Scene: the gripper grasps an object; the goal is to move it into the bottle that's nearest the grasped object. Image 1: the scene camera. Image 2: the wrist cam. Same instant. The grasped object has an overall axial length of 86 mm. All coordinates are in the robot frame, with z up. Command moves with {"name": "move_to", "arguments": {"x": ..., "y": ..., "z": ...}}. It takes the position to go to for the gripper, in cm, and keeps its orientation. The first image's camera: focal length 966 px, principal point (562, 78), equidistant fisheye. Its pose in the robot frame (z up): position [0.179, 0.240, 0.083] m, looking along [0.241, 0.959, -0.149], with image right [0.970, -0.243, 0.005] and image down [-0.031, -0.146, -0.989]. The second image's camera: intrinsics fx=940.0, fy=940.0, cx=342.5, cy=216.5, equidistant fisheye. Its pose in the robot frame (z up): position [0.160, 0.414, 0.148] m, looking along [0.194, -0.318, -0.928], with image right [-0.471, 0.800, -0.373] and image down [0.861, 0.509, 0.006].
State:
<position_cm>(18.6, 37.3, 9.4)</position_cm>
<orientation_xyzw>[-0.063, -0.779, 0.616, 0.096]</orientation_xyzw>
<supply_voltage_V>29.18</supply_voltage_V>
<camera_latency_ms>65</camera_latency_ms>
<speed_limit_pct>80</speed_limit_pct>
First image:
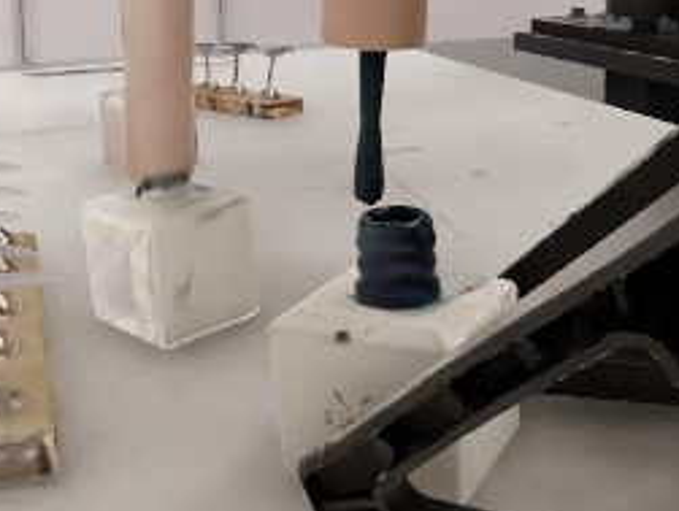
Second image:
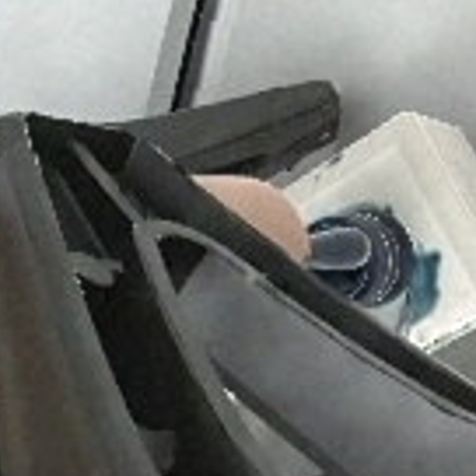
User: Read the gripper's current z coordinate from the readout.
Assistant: 9.4 cm
